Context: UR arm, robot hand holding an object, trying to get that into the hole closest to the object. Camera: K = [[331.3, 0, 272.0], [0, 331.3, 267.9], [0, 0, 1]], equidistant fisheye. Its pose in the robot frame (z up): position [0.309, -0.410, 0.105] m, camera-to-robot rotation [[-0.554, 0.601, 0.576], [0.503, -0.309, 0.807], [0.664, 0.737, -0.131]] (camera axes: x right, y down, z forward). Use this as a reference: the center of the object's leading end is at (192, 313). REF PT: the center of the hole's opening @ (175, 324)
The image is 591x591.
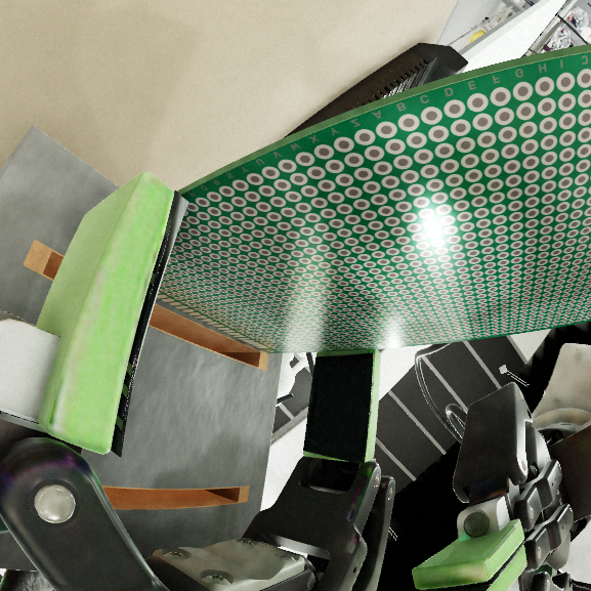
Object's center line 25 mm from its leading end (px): (253, 306)
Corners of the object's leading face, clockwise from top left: (80, 248), (269, 349), (268, 353), (77, 254)
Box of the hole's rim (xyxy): [42, 250, 260, 367]
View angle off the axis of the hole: 38 degrees
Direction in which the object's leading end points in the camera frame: [-0.79, 0.17, 0.59]
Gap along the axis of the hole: 1.6 mm
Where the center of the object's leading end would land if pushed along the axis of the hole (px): (188, 314)
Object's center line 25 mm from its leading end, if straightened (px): (254, 307)

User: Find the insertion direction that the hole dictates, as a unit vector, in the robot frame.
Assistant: [0.87, 0.00, -0.49]

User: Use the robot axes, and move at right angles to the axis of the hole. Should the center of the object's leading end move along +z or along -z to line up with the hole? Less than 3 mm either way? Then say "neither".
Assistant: neither

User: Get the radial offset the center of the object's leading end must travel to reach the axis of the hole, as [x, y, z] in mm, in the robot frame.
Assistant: [0.3, -6.5, 0.6]

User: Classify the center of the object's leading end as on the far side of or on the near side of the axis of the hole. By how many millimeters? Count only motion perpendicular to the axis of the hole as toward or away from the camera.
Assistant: 5.9 mm to the far side

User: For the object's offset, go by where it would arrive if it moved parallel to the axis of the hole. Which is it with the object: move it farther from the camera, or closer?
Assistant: Move it closer to the camera, 5.9 mm.

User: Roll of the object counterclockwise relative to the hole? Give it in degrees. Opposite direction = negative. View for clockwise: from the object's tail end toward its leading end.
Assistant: -2

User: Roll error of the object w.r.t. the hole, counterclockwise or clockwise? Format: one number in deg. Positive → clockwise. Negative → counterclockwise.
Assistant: 2

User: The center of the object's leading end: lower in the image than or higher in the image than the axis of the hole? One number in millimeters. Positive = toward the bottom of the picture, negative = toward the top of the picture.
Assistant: -2.9

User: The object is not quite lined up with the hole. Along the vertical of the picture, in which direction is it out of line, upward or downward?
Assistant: Upward

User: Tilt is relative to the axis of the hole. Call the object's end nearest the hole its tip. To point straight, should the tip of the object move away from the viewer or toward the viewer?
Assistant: toward

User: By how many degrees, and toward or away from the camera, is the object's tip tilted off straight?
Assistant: 2 degrees, away from the camera.
